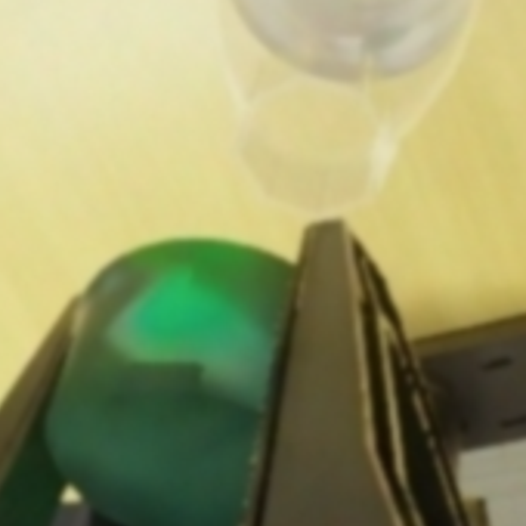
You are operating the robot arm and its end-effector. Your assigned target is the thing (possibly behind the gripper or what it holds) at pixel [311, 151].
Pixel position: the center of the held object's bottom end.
(212, 344)
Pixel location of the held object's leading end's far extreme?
(190, 427)
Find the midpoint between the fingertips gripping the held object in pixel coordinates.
(213, 297)
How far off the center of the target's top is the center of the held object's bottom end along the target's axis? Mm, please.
41 mm
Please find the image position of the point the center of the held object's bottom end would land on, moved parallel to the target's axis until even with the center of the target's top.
(267, 163)
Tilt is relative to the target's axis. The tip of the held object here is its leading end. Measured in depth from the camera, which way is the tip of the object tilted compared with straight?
Toward the camera
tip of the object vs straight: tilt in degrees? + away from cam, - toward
-3°
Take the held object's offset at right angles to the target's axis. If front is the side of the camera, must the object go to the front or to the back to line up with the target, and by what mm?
To the front, 4 mm.
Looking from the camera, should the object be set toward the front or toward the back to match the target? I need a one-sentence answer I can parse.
It should be set toward the front.
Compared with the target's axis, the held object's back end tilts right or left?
Right
